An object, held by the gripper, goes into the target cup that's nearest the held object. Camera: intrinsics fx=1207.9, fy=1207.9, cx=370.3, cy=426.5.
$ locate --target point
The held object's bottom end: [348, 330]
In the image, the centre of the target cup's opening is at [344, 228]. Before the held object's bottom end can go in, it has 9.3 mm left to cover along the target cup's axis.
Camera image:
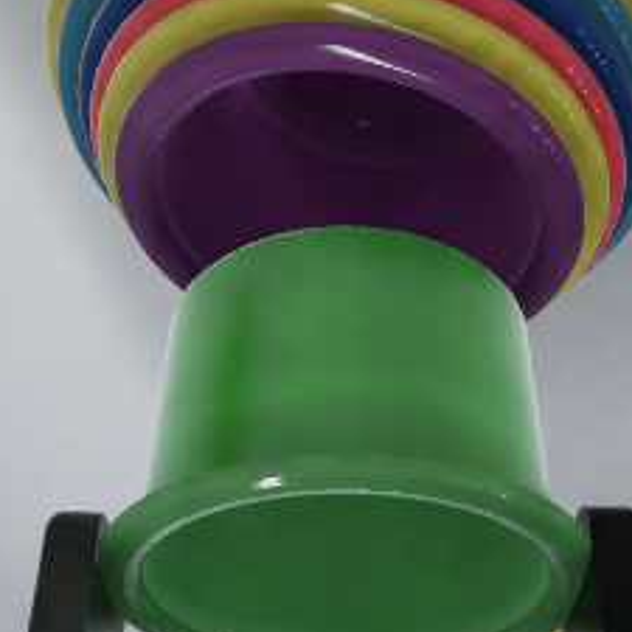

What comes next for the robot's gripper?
Swing the object's tail end 8 deg left, pivoting on its leading end. Move the object 3.0 mm left and 8.4 mm to the near side. Then guide it straight in.
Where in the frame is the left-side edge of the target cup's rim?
[149, 189]
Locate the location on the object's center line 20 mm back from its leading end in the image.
[347, 466]
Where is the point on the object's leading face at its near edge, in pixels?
[371, 218]
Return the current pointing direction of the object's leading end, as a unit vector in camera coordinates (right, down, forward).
[0.00, -0.85, 0.53]
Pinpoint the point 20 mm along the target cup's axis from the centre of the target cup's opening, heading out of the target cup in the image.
[318, 357]
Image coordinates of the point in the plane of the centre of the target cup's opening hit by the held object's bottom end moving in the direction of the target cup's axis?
[359, 274]
